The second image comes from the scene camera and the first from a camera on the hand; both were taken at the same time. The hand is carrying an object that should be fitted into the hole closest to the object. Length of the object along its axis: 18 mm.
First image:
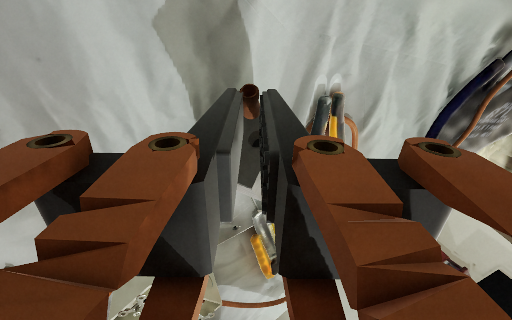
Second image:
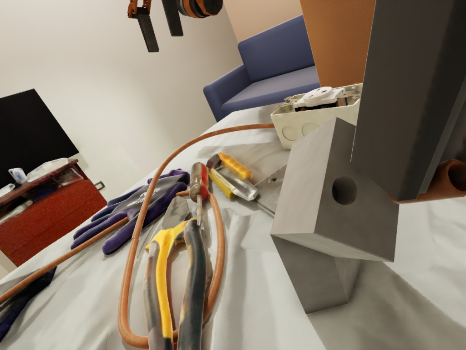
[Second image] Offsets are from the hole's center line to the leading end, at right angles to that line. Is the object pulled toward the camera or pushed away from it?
pulled
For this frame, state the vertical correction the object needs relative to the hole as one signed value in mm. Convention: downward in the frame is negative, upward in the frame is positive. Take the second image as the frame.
+3.3 mm
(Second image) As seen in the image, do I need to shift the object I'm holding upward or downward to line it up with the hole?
upward
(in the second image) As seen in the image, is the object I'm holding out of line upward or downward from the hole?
downward
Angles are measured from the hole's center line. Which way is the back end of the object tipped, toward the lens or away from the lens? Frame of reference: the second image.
Toward the lens
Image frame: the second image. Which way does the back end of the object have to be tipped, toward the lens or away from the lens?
Away from the lens
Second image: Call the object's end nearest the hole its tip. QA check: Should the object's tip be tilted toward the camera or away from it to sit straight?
The tip should be tilted 7° toward the camera.
